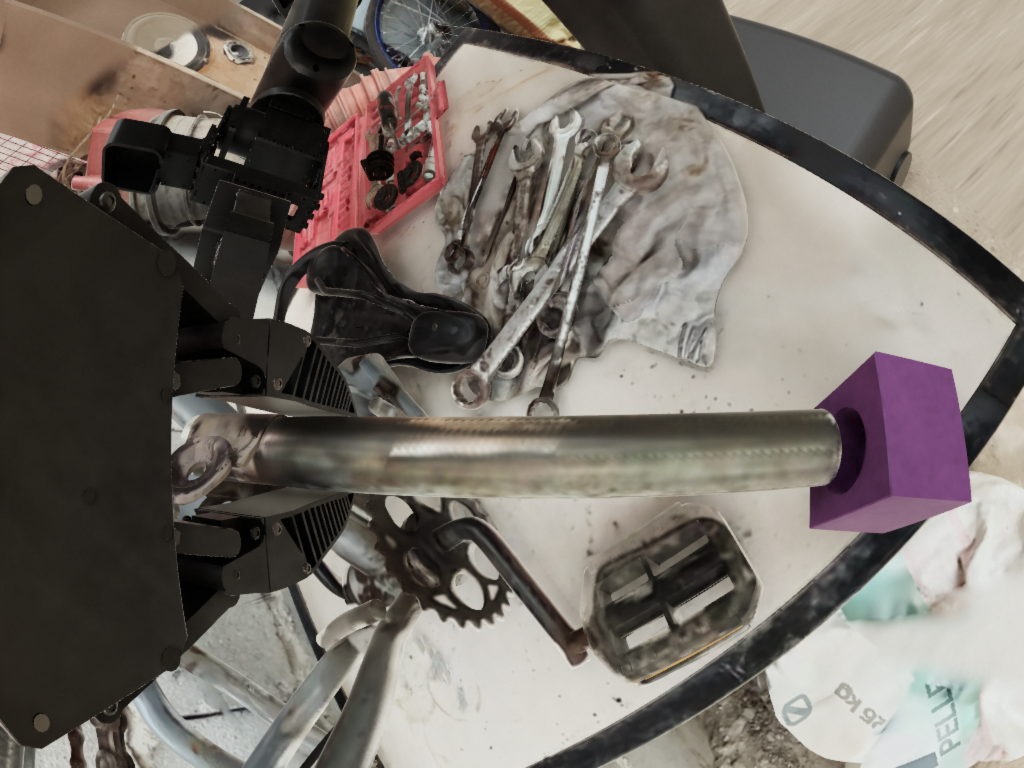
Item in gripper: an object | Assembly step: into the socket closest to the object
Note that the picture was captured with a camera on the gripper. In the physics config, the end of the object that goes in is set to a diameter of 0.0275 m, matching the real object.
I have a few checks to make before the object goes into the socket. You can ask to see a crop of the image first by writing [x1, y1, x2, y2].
[500, 240, 960, 700]
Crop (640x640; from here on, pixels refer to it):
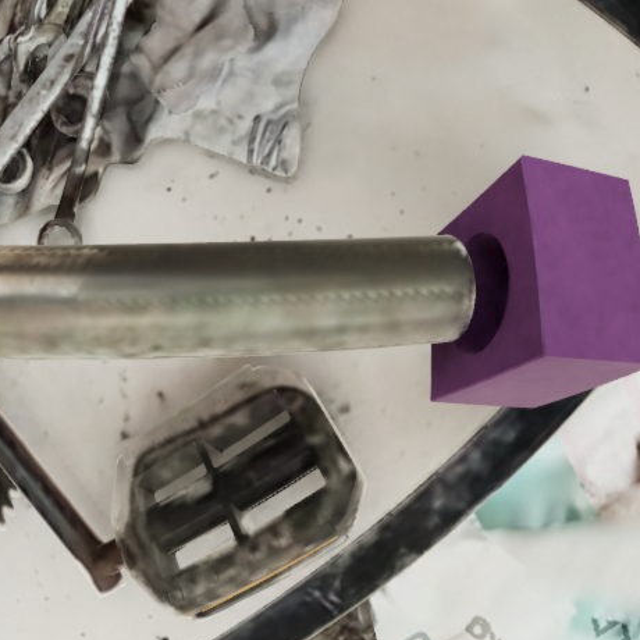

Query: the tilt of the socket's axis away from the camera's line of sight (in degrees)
58 degrees

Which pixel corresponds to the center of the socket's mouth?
(475, 293)

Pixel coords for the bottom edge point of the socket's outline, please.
(465, 354)

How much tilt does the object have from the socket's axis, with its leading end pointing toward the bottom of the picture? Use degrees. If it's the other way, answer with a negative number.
-9

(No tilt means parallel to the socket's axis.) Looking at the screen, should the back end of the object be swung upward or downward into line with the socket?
upward

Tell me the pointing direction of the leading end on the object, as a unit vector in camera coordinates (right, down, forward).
[0.99, -0.02, -0.12]

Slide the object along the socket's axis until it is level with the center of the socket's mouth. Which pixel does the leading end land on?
(472, 291)

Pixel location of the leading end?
(449, 288)

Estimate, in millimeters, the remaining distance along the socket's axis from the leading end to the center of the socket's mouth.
7.8 mm

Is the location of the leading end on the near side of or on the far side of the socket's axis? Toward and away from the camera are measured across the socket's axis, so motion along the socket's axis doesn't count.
Far side

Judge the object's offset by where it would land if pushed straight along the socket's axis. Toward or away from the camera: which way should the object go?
Toward the camera

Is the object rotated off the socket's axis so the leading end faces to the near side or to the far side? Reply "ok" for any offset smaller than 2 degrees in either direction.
ok

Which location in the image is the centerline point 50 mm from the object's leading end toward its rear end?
(272, 298)
